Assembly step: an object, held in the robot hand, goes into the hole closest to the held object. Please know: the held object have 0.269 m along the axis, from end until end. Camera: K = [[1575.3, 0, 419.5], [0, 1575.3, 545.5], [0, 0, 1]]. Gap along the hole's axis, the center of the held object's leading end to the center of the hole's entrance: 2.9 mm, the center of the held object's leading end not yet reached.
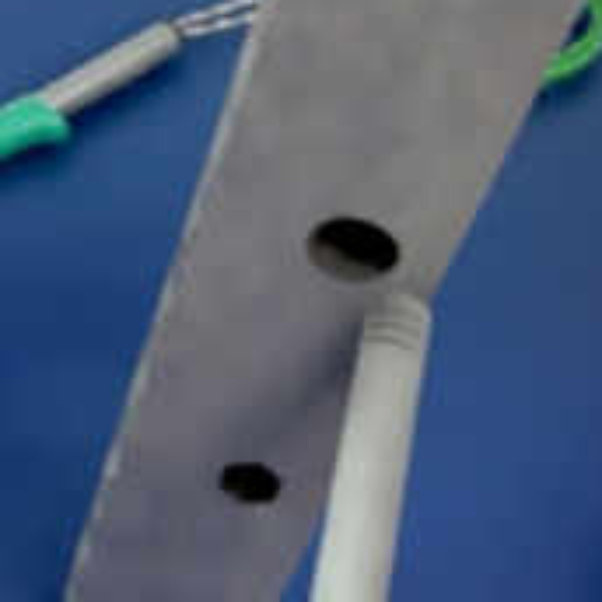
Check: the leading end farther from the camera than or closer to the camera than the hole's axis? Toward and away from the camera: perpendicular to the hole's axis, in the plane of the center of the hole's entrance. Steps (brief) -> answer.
Leading end at x=400, y=308, hole at x=354, y=249
Gap along the axis ≈ 2.9 mm
Pushed straight in, it lands at x=402, y=293
Its miss has a component of 36.5 px farther from the camera
Scale that way ≈ 6.08 px/mm
Offset = 36.5 / 6.08 = 6.0 mm
=> farther
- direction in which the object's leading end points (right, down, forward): [0.09, -0.78, 0.62]
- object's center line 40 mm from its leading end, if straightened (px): x=373, y=549
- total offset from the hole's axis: 9.0 mm
